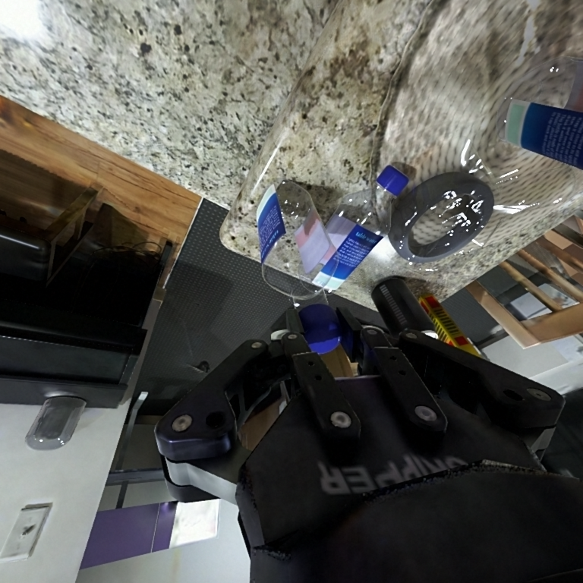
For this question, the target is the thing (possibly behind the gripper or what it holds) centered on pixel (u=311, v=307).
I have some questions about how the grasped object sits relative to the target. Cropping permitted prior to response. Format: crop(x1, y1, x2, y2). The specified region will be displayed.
crop(260, 280, 360, 380)
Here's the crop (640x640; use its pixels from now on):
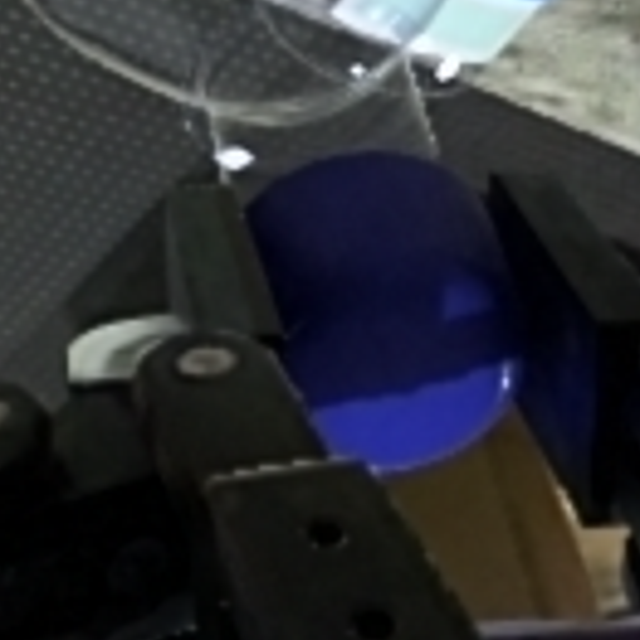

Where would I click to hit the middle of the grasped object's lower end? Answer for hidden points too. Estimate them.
(355, 259)

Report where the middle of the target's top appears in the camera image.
(332, 175)

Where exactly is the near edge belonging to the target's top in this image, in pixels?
(313, 108)

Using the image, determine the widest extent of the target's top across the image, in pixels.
214 px

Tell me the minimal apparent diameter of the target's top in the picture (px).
130 px

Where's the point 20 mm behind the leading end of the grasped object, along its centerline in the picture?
(391, 387)

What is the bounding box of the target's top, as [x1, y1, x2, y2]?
[226, 102, 437, 241]

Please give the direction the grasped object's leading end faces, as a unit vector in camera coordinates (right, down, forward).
[-0.10, -0.55, 0.83]

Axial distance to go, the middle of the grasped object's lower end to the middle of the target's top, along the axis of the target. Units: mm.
12.3 mm

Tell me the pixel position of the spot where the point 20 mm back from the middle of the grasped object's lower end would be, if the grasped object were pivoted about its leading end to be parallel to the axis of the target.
(398, 413)

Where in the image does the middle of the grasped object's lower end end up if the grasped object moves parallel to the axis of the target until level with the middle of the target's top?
(331, 176)

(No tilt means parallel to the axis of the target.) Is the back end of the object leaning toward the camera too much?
Yes

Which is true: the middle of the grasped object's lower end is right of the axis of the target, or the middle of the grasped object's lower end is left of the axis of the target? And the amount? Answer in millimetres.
left, 0.1 mm

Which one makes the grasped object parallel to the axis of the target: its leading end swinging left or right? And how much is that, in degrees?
0°

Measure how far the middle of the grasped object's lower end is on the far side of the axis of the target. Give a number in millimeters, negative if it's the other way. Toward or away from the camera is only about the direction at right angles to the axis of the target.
0.2
